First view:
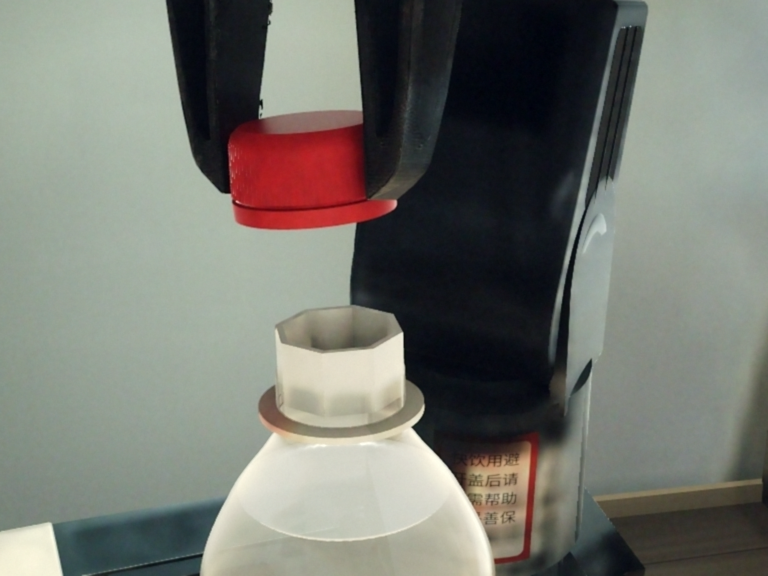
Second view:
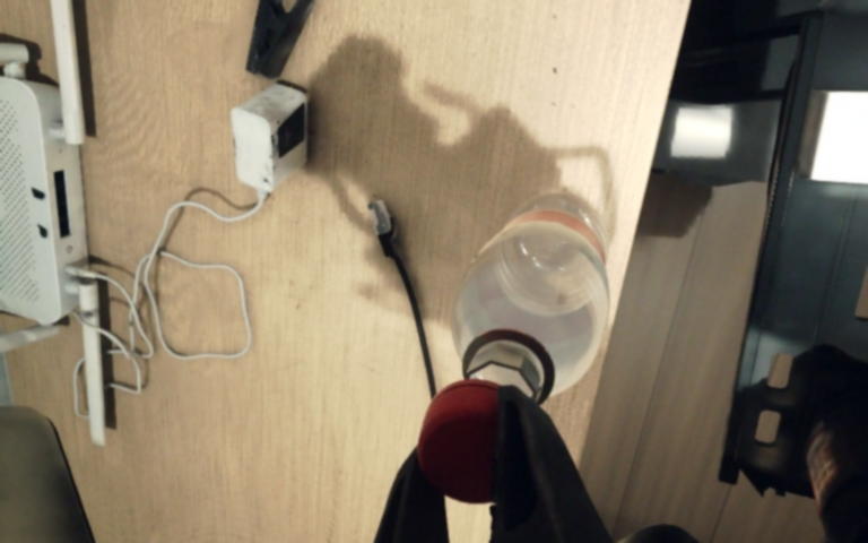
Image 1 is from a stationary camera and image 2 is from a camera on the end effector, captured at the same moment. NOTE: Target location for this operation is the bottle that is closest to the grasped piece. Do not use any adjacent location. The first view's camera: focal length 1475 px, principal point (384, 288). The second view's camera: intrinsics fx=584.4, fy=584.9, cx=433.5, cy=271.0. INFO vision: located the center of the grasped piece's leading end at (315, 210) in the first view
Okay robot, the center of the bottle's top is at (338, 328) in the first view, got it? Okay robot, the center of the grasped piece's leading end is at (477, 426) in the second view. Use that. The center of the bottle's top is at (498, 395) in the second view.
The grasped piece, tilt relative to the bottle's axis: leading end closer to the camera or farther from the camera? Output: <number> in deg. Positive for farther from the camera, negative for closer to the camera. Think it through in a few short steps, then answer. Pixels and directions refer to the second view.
Leading end at (477, 426)
10 mm back along its center line: (473, 446)
If it were straight, that would be at (469, 446)
The difference has a component of 1.6 px closer to the camera
At about 2.99 px/mm, that's 1.6 / 2.99 = 0.5 mm
Its rear end leans asin(0.5 / 10) = 3° that way, so its leading end points farther from the camera
Final answer: 3
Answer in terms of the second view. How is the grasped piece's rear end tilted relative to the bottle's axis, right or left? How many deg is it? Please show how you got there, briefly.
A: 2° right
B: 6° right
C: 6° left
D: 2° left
Leading end at (477, 426)
10 mm back along its center line: (473, 446)
If it were straight, that would be at (469, 446)
The difference has a component of 3.8 px right
At about 3.71 px/mm, that's 3.8 / 3.71 = 1.0 mm
Its rear end leans asin(1.0 / 10) = 6° that way, so its leading end points left
Final answer: B
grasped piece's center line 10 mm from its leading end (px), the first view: (310, 158)
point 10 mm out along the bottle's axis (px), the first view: (336, 280)
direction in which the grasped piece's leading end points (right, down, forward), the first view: [0.08, 0.96, 0.26]
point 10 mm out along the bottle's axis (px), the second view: (492, 411)
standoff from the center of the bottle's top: 25.1 mm
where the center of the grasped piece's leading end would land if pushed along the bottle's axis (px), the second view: (495, 384)
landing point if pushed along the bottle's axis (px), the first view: (321, 333)
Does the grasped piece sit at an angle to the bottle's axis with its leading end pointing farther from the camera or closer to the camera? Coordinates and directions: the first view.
closer
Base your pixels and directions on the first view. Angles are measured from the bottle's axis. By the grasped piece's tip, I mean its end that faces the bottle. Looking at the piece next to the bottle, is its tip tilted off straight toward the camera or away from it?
Its tip is tilted off toward the camera.
